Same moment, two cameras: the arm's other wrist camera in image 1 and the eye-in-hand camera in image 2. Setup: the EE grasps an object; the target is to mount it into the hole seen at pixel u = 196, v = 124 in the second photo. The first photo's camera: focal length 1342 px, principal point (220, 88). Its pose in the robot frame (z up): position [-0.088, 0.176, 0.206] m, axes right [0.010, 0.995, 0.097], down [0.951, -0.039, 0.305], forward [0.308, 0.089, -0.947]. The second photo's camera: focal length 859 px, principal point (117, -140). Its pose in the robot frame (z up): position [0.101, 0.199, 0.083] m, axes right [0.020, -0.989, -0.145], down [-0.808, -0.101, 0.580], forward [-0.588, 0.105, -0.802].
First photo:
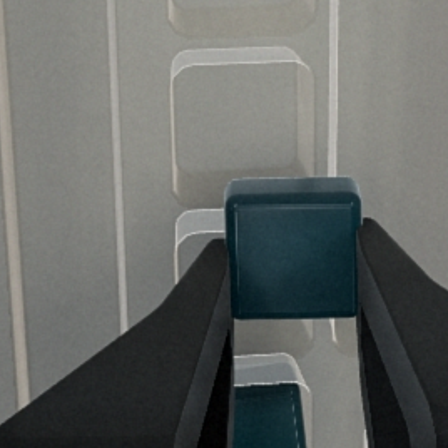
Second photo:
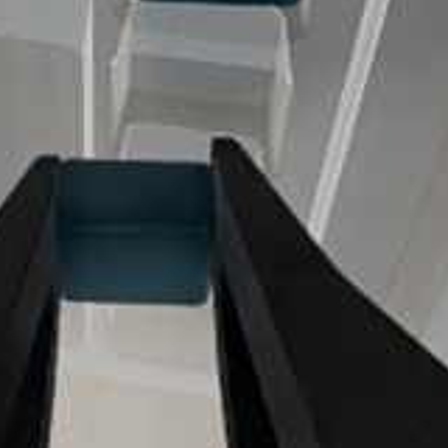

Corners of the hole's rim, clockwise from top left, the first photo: (174, 234), (315, 227), (313, 358), (177, 366)
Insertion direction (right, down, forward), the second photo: [0.14, -0.58, 0.80]
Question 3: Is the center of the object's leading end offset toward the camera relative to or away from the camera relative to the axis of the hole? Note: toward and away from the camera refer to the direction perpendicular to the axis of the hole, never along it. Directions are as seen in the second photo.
Away
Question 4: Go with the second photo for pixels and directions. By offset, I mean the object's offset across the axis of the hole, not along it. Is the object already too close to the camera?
No
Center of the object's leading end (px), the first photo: (292, 235)
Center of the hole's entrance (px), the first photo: (245, 297)
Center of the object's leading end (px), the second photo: (135, 197)
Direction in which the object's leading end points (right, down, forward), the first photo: [0.02, -0.29, 0.96]
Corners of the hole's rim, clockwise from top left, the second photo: (110, 51), (297, 75), (272, 189), (108, 166)
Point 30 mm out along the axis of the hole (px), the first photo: (270, 395)
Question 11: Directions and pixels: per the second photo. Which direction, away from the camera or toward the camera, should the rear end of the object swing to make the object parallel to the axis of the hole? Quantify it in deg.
Toward, 1 degree
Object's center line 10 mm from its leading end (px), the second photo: (133, 271)
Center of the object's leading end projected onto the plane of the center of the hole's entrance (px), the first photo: (288, 225)
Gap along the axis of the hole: 3.7 mm
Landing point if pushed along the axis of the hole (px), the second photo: (138, 173)
